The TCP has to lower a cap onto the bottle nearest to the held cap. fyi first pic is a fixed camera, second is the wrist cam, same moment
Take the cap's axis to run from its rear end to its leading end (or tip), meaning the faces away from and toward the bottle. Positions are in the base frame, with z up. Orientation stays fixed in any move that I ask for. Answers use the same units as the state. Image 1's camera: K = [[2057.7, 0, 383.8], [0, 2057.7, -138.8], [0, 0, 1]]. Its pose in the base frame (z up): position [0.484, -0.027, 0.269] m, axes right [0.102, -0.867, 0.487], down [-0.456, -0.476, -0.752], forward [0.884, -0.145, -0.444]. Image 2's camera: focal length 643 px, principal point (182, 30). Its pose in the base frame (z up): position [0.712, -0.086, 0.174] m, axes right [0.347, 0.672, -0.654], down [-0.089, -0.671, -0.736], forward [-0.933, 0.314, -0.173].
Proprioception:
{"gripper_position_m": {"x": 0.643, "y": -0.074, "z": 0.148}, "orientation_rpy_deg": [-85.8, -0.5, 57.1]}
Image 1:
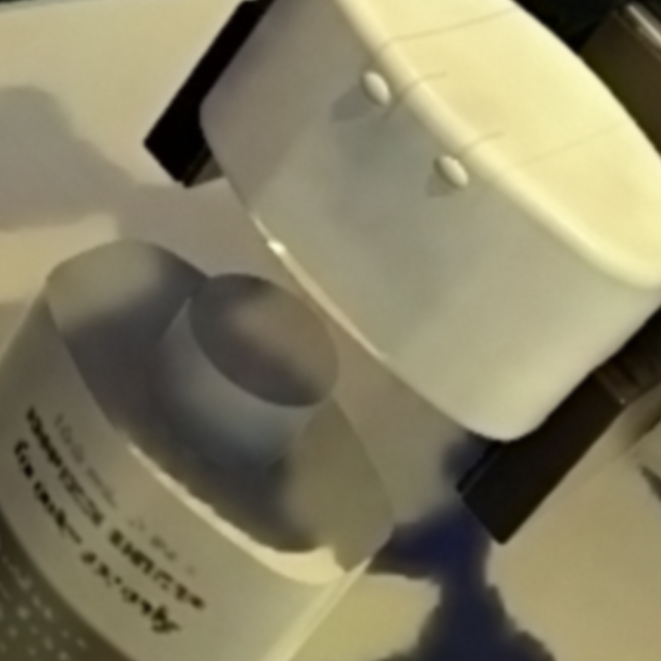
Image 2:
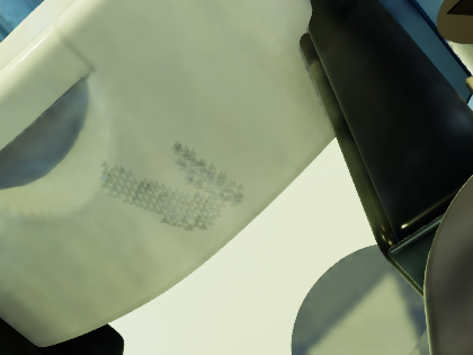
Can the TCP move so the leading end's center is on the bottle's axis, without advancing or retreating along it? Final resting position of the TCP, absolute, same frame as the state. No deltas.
{"x": 0.649, "y": -0.071, "z": 0.148}
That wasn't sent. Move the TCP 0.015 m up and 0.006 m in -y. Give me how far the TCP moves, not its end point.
{"x": 0.000, "y": -0.006, "z": 0.015}
